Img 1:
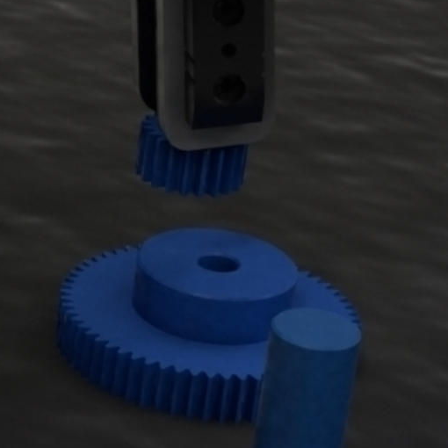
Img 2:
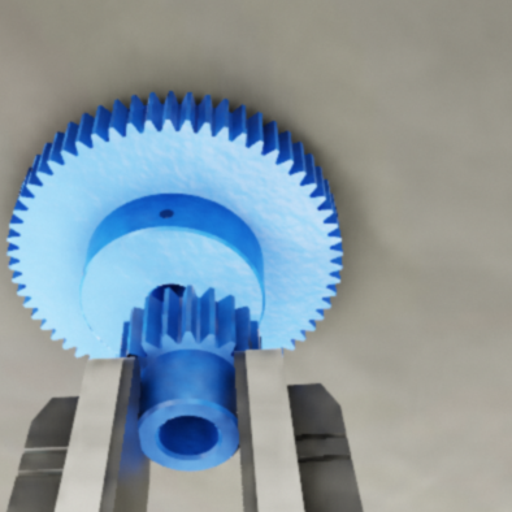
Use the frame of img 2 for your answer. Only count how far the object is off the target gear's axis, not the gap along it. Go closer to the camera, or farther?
Farther.
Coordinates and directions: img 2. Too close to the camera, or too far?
Too close.
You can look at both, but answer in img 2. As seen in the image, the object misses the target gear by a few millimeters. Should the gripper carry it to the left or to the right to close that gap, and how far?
To the left, 3.6 mm
